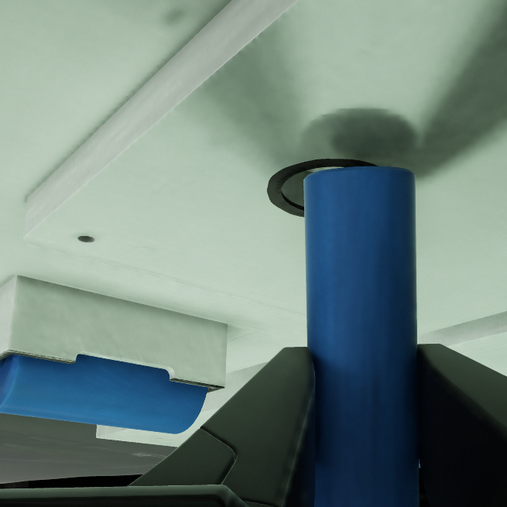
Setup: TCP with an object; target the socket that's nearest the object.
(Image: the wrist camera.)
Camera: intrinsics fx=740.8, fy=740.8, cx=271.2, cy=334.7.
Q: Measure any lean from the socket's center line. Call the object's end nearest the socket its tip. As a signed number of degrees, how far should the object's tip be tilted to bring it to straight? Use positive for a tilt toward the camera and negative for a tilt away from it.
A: -20°

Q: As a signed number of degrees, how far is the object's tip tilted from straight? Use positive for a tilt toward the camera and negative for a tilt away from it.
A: +20°

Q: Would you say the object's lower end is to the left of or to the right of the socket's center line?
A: Right

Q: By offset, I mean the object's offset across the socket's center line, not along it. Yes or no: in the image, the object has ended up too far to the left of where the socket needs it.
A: No

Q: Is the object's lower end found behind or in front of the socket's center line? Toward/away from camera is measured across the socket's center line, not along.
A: In front
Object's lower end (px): (358, 174)
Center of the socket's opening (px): (331, 191)
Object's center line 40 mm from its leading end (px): (363, 448)
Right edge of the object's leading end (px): (415, 172)
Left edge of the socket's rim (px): (280, 193)
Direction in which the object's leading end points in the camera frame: [-0.02, -1.00, -0.06]
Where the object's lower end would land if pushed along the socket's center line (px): (358, 138)
